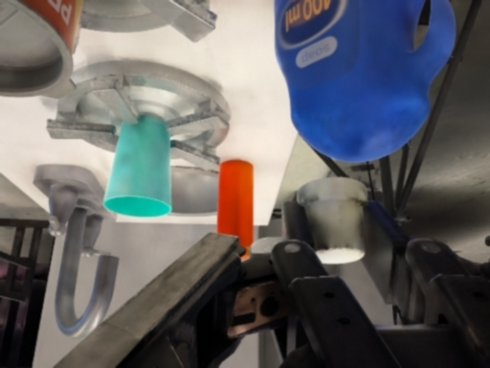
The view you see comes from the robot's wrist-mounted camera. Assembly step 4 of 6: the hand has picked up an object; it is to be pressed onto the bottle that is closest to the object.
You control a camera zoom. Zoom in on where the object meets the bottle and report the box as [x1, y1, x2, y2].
[240, 110, 440, 310]
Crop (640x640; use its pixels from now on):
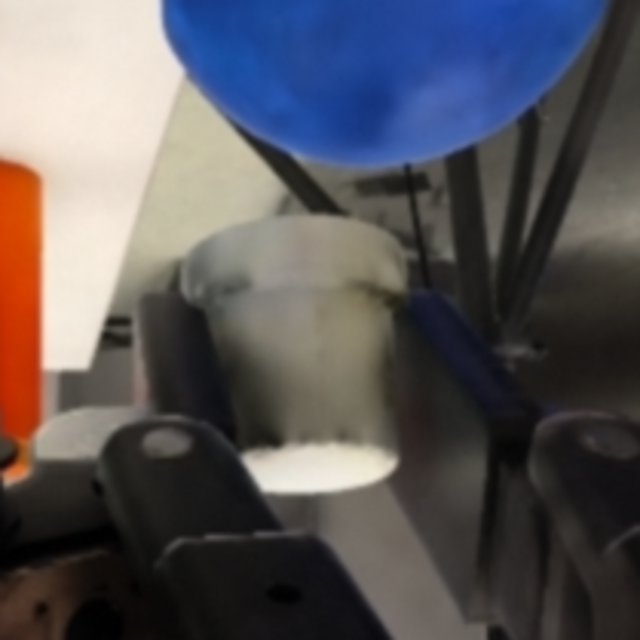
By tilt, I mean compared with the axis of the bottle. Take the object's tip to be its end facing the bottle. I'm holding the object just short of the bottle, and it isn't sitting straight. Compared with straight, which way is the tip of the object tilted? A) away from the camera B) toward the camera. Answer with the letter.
A
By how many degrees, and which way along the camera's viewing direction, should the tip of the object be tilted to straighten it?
4° toward the camera
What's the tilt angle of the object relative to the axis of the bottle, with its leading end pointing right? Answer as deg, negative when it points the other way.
-1
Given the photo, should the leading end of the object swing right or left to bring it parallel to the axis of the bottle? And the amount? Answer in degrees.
Right, 1°
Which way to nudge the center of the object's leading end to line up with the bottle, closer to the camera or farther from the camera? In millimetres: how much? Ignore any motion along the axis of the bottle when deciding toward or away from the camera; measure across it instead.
Farther, 5.9 mm
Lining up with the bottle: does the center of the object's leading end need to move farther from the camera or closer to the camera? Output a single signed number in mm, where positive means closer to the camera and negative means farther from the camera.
-5.9
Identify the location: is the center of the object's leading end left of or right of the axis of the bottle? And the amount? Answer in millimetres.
Left, 14.4 mm
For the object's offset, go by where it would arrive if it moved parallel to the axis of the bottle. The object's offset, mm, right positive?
-14.4 mm
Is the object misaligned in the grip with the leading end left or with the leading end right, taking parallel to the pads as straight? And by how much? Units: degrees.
Right, 1°
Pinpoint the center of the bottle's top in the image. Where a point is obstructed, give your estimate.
[406, 147]
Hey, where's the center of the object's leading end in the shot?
[290, 261]
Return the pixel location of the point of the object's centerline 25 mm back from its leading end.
[308, 472]
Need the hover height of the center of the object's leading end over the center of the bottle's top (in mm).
15.9 mm
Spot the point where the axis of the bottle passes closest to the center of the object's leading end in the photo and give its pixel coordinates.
[418, 270]
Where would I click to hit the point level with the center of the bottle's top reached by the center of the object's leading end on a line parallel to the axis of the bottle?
[282, 138]
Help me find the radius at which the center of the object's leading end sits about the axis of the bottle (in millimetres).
15.6 mm
